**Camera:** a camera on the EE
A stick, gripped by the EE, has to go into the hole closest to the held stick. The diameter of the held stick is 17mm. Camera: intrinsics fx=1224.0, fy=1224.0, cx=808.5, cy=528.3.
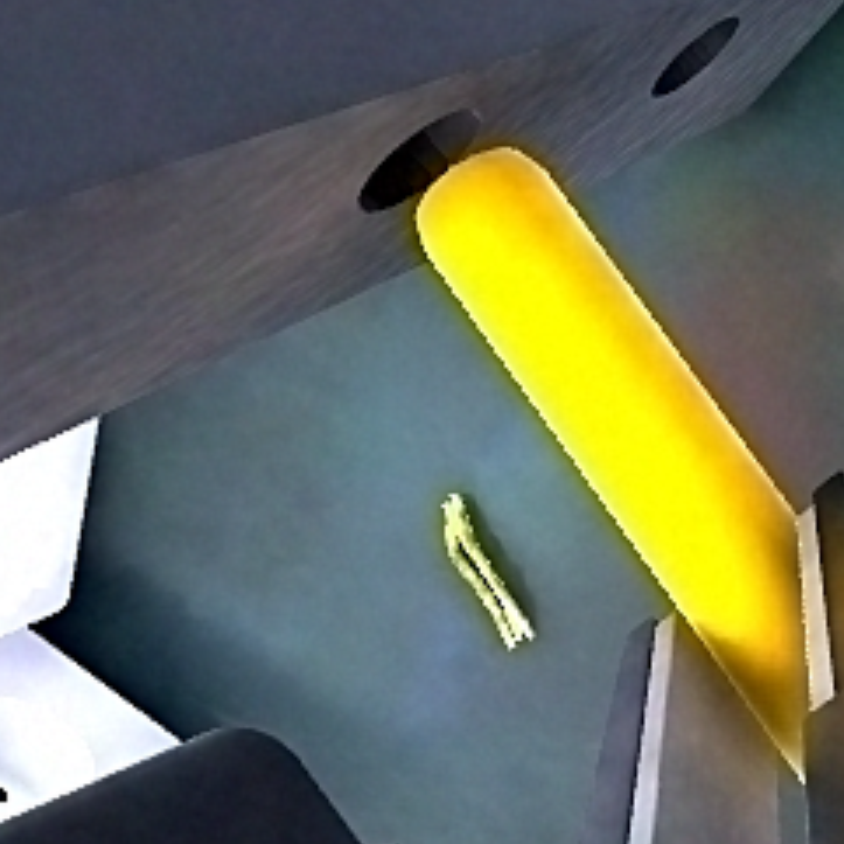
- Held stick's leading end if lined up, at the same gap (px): (456, 204)
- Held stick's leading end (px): (472, 192)
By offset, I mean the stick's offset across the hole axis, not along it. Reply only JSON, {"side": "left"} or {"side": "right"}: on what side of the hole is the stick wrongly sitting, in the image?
{"side": "right"}
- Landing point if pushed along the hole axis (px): (436, 149)
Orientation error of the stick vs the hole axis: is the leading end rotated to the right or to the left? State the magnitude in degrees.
4 degrees right
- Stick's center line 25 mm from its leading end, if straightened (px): (609, 355)
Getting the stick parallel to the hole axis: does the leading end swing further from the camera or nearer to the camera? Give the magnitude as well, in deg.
11 degrees nearer
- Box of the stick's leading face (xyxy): [412, 145, 529, 237]
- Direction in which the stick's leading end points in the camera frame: [-0.59, -0.80, 0.09]
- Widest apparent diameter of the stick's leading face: 135 px
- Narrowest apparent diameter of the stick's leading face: 63 px
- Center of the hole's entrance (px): (420, 161)
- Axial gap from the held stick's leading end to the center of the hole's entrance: 6.4 mm
